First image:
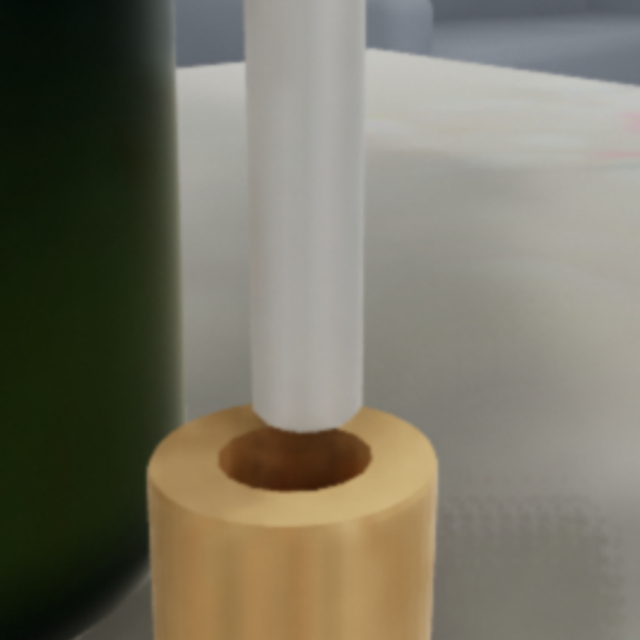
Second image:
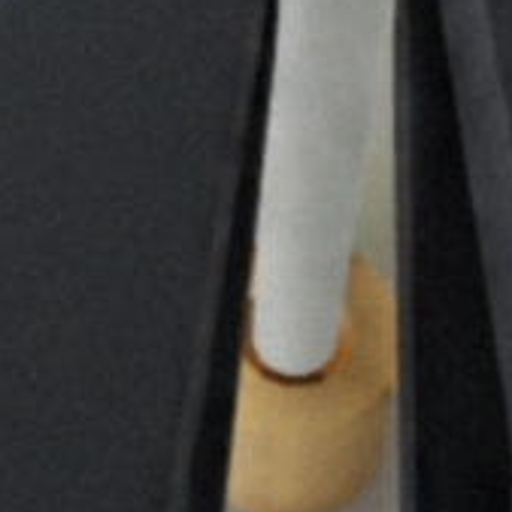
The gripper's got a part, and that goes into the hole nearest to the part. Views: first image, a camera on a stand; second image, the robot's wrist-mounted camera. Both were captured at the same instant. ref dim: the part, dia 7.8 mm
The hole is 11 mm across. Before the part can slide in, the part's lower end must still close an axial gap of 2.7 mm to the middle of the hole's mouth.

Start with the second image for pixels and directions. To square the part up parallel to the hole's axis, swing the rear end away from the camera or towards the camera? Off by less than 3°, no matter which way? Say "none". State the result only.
none
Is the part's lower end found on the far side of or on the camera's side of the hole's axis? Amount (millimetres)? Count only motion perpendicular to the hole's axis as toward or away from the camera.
camera's side, 1.8 mm
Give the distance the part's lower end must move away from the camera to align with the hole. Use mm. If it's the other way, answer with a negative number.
1.8
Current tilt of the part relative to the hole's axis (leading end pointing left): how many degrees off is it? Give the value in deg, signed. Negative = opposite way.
1
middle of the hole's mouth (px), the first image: (295, 456)
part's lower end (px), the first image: (307, 412)
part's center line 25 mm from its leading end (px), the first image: (305, 70)
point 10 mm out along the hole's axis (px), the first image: (295, 327)
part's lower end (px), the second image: (294, 339)
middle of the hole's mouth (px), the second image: (295, 331)
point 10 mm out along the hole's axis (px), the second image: (298, 291)
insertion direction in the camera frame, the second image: [-0.02, 0.44, 0.90]
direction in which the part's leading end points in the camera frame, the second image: [-0.03, 0.44, 0.90]
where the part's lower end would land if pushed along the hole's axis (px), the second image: (293, 349)
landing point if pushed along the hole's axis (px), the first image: (307, 446)
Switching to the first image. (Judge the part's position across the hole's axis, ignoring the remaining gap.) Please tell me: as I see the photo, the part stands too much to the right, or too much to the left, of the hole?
Too much to the right
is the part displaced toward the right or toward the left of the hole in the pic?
toward the right
